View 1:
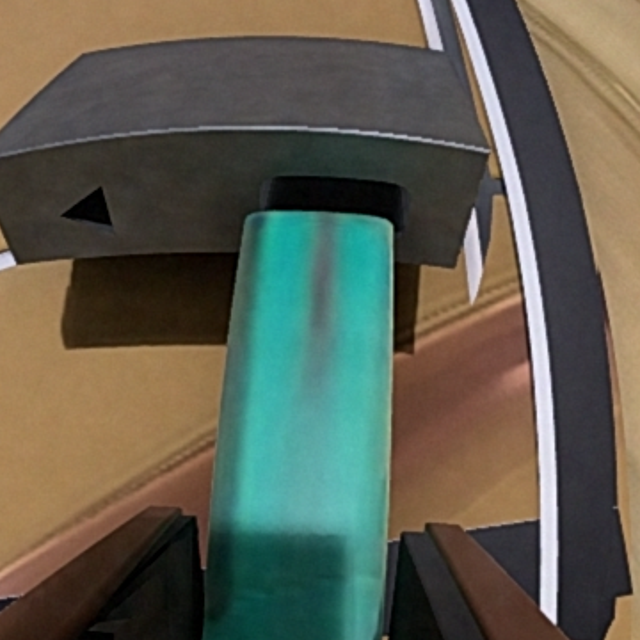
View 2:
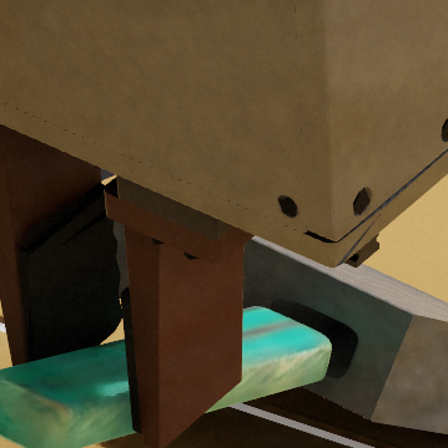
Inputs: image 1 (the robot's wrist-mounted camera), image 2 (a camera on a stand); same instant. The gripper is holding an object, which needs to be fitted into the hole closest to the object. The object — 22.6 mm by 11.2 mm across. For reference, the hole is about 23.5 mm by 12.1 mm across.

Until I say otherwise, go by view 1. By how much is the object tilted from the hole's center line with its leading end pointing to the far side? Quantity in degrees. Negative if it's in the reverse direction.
-15
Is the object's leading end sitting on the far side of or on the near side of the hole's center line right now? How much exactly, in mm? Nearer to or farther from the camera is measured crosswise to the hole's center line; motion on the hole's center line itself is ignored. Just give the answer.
2.2 mm to the far side
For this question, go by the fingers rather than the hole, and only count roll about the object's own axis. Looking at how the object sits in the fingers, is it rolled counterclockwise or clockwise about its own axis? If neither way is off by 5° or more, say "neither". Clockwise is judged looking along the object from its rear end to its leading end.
neither
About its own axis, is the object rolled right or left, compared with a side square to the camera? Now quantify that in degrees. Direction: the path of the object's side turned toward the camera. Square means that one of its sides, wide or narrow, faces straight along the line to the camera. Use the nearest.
1° left
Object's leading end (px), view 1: [319, 226]
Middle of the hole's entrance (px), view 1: [334, 208]
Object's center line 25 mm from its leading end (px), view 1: [309, 364]
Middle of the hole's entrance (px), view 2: [308, 337]
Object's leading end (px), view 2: [291, 342]
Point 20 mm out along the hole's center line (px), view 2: [262, 328]
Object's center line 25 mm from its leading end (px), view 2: [223, 360]
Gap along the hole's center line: 2.4 mm
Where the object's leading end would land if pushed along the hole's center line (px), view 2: [296, 343]
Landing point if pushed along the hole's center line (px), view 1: [319, 218]
